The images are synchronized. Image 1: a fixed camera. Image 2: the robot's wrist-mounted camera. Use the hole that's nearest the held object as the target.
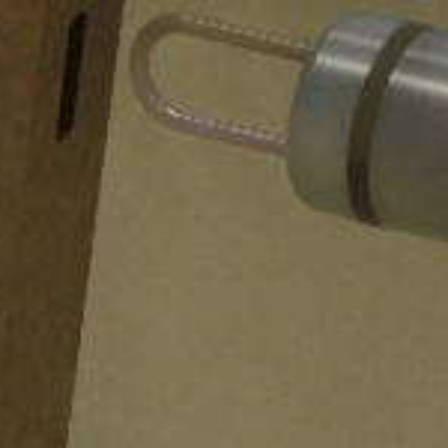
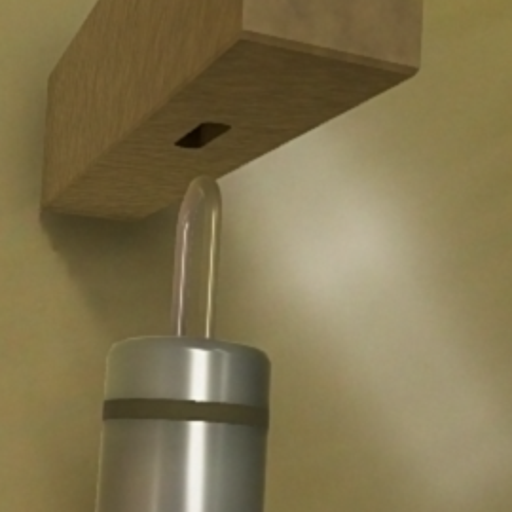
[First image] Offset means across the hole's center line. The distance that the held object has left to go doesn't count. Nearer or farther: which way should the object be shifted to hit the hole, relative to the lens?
Farther

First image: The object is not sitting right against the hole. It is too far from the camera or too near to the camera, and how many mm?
Too near to the camera, by 3 mm.

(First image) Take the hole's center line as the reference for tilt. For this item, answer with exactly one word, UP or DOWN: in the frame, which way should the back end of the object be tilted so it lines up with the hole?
DOWN

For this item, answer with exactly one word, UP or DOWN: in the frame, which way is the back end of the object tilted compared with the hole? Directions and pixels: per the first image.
UP

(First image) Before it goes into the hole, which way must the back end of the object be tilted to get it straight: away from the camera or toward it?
The back end must be tilted 4° away from the camera.

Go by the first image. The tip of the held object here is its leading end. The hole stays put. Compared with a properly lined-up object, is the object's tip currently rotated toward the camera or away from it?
The tip is rotated 4° away from the camera.

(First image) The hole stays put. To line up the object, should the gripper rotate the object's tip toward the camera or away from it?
Rotate the tip 4° toward the camera.

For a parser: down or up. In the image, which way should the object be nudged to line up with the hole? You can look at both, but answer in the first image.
down

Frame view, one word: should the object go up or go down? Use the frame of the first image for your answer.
down
